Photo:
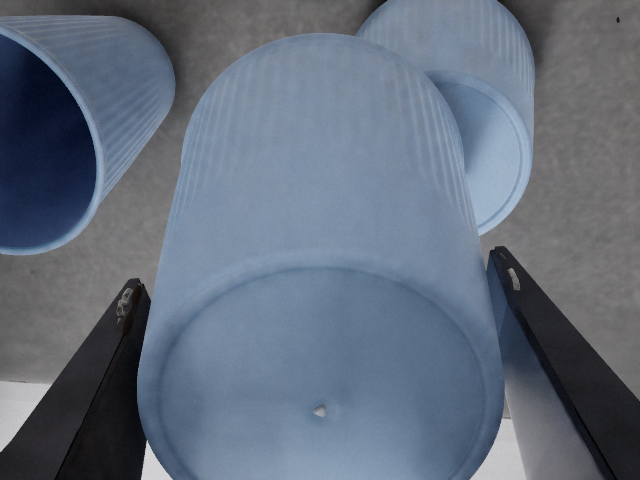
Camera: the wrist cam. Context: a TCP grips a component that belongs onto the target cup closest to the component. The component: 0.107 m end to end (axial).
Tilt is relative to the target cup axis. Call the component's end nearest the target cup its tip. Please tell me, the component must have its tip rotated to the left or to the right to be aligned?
To the right.
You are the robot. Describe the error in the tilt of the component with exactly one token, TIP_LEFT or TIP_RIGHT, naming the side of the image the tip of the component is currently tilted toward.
TIP_LEFT
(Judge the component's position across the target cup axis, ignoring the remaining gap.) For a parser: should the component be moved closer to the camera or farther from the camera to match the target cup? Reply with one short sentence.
It should be moved closer to the camera.
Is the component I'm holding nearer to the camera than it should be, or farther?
It's farther than it should be.
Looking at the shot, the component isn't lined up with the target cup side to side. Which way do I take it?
Right
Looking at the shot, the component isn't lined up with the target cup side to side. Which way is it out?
Left
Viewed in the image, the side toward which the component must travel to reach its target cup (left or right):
Right
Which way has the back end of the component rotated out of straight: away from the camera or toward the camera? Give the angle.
Toward the camera, 3°
